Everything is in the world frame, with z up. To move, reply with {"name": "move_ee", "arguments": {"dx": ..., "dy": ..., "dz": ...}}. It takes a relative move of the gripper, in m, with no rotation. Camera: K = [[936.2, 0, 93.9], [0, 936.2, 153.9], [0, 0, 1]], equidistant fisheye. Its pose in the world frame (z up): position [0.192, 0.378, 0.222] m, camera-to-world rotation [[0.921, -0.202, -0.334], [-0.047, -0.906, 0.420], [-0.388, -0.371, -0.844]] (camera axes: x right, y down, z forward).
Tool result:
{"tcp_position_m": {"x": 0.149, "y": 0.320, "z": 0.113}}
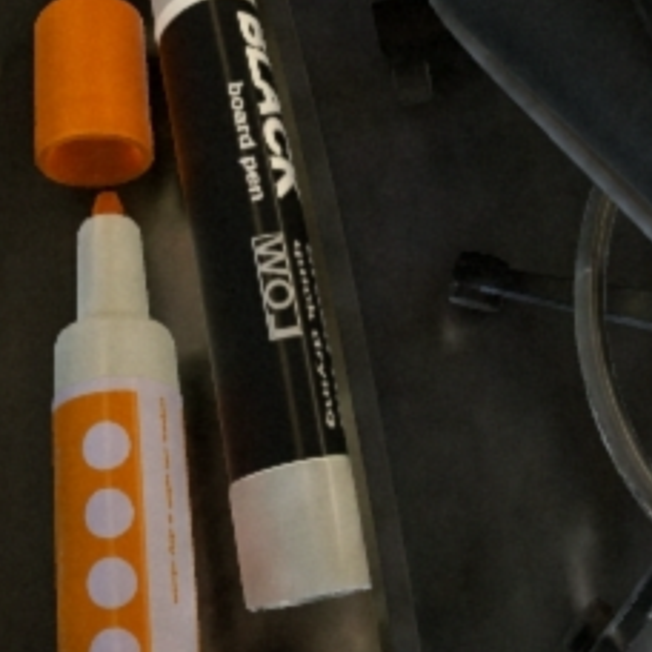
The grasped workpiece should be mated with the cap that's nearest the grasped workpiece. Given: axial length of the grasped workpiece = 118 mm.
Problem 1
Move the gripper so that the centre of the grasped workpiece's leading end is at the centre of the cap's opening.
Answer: {"name": "move_ee", "arguments": {"dx": 0.000, "dy": 0.004, "dz": 0.005}}
